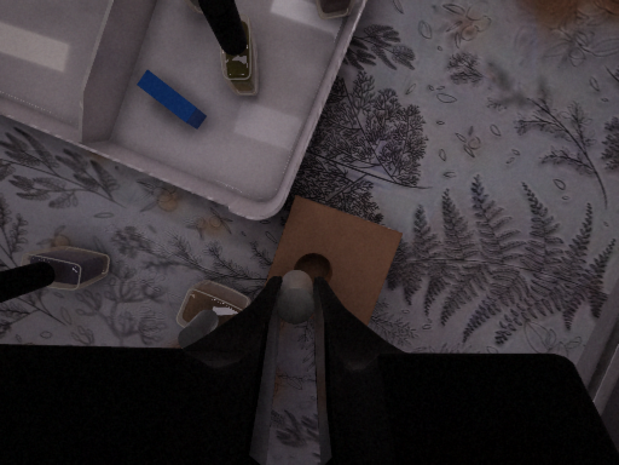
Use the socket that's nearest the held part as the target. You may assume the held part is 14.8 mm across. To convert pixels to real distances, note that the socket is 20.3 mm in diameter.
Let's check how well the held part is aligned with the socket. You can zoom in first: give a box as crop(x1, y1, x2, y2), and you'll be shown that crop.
crop(230, 220, 370, 360)
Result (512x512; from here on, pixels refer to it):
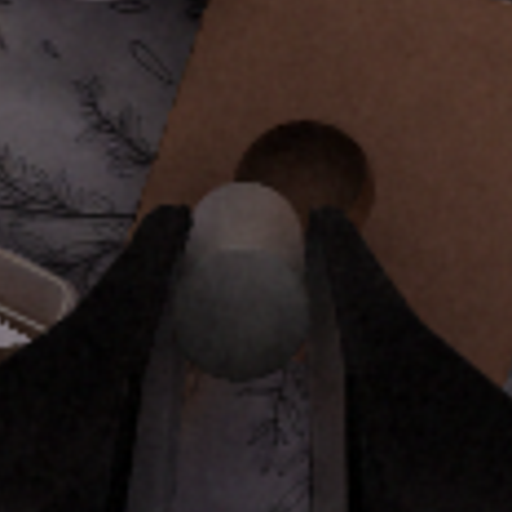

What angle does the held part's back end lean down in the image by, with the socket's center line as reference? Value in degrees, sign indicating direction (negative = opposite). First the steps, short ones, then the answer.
Leading end at (244, 239)
20 mm back along its center line: (241, 289)
If it were straight, that would be at (242, 289)
The difference has a component of 0.3 px up in the image
At about 8.78 px/mm, that's 0.3 / 8.78 = 0.0 mm
Its back end leans asin(0.0 / 20) = 0° that way
Final answer: 0

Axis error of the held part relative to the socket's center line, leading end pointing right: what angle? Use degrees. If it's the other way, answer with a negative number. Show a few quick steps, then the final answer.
Leading end at (244, 239)
20 mm back along its center line: (241, 289)
If it were straight, that would be at (242, 289)
The difference has a component of 1.6 px left
At about 9.0 px/mm, that's 1.6 / 9.0 = 0.2 mm
Its back end leans asin(0.2 / 20) = 1° that way, so its leading end points right
Final answer: 1

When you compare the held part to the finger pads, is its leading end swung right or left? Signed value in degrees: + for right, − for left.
0

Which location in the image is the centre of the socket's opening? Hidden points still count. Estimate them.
(304, 191)

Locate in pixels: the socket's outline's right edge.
(375, 190)

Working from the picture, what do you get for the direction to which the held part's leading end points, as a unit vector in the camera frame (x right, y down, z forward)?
[-0.02, -0.12, 0.99]

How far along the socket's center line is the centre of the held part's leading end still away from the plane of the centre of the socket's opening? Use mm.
Can't tell exactly from nearly end-on: probably 5 to 23 mm. A side view would settle it.

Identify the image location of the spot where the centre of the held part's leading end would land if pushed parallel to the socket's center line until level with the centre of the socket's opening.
(244, 200)
